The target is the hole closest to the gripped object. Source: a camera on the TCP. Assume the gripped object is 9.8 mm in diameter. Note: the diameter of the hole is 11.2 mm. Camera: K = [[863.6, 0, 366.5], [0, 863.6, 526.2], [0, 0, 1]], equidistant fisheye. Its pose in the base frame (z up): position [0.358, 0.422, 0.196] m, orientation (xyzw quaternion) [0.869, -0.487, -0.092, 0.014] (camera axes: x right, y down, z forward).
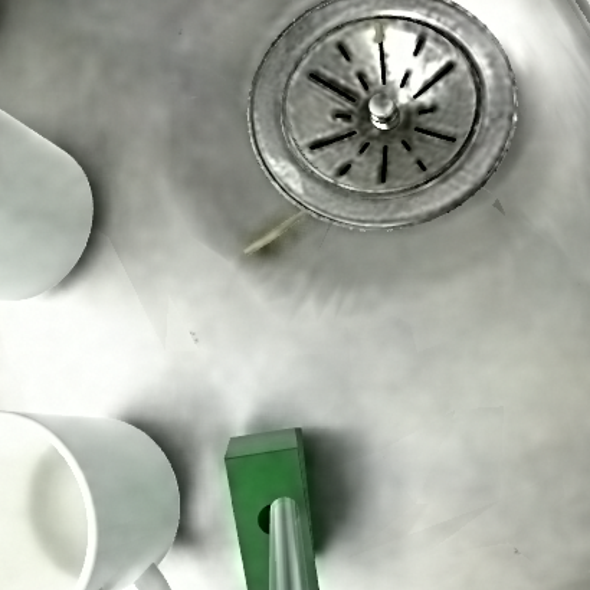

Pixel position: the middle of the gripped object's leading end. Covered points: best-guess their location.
[284, 511]
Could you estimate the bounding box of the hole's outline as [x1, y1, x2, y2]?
[257, 504, 289, 535]
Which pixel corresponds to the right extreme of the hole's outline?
[289, 519]
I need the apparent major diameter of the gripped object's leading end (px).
29
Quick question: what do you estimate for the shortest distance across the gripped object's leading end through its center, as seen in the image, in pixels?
28
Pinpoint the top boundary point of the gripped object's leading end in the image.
[284, 497]
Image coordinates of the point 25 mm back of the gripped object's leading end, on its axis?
[285, 531]
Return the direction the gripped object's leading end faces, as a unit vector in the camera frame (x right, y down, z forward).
[-0.11, -0.27, 0.96]
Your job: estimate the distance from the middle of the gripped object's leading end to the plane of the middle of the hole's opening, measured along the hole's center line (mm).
8.9
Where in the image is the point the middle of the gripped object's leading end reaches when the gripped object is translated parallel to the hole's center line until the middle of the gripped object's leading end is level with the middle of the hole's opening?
[284, 504]
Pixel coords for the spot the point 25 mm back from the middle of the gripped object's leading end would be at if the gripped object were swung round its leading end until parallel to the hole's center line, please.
[285, 531]
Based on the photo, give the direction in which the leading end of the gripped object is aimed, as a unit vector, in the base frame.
[0.01, 0.30, -0.95]
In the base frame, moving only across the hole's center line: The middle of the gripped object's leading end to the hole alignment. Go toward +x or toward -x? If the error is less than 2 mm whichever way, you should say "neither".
-x
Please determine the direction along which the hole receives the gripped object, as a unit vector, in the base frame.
[0.01, 0.29, -0.96]
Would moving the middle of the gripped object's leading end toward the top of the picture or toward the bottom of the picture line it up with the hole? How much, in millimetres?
5.3 mm down
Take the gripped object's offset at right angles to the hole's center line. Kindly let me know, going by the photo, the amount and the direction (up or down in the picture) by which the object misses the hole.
Up, 5.3 mm
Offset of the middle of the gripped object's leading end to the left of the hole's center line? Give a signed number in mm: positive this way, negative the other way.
-3.7
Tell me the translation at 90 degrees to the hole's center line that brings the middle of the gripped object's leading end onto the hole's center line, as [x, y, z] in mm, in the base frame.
[-6.4, 0.5, 0.1]
